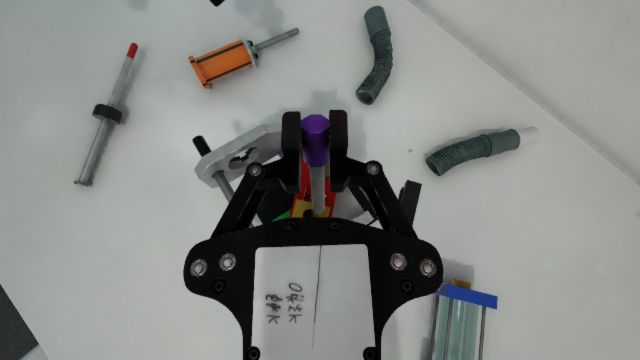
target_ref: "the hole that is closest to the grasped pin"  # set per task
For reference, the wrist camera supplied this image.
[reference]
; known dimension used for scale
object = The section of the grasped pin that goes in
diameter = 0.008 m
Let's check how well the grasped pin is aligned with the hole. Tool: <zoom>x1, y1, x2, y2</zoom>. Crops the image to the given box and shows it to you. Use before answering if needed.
<zoom>280, 180, 380, 280</zoom>
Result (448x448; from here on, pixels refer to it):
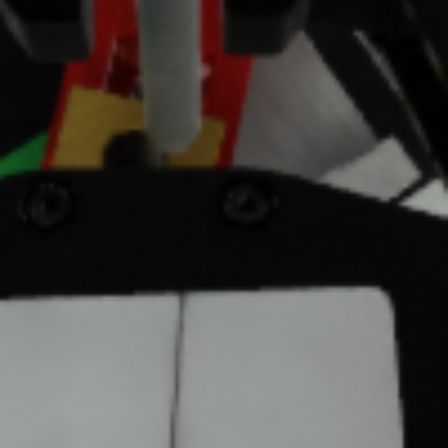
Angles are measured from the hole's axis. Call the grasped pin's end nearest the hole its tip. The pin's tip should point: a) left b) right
a
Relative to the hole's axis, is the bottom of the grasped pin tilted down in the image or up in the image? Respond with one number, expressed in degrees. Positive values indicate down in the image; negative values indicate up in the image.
22
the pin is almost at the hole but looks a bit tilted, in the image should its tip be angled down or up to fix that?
its tip should be angled up.
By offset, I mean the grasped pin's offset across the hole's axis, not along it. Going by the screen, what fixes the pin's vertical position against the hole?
Bring it lower
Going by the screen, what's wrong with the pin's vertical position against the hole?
It's high
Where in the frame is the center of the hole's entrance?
(134, 160)
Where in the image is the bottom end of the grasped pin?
(173, 140)
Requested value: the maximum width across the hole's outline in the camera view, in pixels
59 px
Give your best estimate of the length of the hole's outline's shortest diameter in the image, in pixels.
58 px
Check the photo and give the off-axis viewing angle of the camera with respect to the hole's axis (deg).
9°
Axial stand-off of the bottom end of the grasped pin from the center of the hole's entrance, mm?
Hard to tell from nearly end-on: roughly 0 to 10 mm. A side view would help.
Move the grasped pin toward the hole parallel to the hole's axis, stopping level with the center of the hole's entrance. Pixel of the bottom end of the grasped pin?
(172, 144)
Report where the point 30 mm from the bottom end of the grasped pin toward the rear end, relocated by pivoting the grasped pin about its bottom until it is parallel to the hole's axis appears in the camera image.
(179, 98)
